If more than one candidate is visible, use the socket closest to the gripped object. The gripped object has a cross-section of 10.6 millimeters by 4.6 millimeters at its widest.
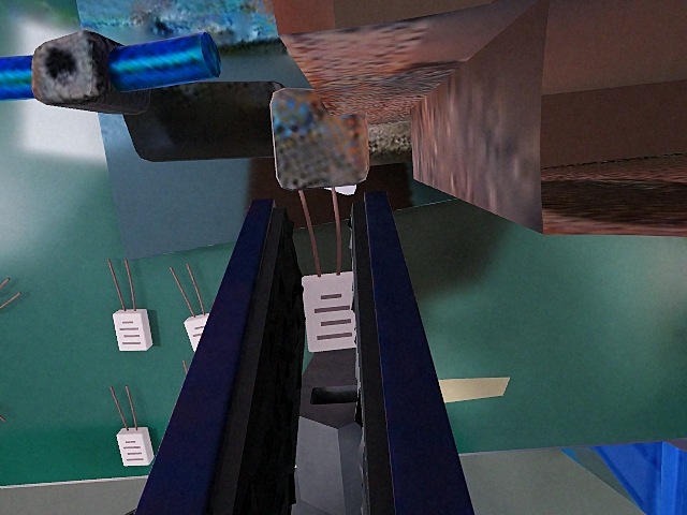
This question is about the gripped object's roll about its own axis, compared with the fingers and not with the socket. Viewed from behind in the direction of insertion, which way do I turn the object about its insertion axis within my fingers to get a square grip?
Clockwise

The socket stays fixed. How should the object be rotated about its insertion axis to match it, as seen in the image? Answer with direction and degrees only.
clockwise 7.1 degrees

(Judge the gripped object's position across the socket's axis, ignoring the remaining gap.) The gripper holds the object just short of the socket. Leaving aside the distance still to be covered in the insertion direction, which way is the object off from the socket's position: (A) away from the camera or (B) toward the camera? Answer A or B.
B

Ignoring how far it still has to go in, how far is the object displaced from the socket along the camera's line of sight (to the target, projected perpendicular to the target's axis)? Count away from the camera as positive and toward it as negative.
-2.1 mm
